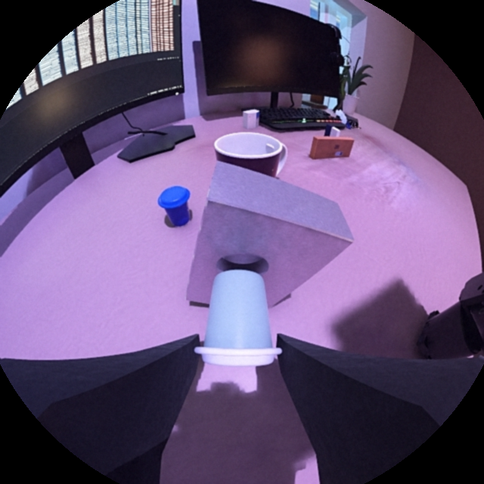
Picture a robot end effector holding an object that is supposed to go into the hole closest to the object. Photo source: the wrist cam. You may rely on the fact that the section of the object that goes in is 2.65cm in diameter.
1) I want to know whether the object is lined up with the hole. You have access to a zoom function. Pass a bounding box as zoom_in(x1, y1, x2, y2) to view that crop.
zoom_in(140, 220, 310, 390)
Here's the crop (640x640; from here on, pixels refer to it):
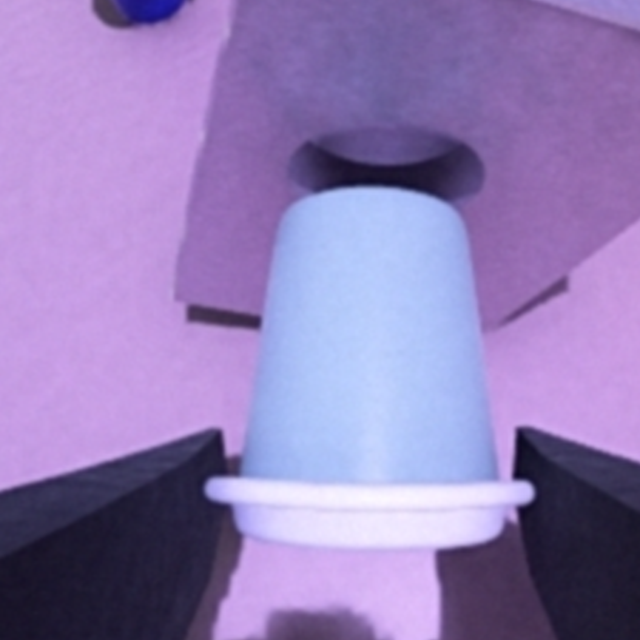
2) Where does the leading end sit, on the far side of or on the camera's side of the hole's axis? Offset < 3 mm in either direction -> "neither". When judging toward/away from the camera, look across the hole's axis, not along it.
neither
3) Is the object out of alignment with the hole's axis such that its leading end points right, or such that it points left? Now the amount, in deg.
1° left
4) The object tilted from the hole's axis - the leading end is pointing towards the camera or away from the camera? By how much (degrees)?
5° towards
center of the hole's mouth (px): [385, 179]
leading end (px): [372, 220]
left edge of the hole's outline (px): [286, 176]
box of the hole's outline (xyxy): [286, 122, 484, 224]
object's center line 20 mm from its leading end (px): [370, 368]
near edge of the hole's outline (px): [387, 122]
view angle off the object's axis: 68°
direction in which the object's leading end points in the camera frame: [0.00, -0.84, 0.55]
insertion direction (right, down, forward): [0.02, -0.78, 0.62]
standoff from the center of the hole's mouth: 6 mm
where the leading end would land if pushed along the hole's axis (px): [373, 180]
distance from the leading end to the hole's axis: 2 mm
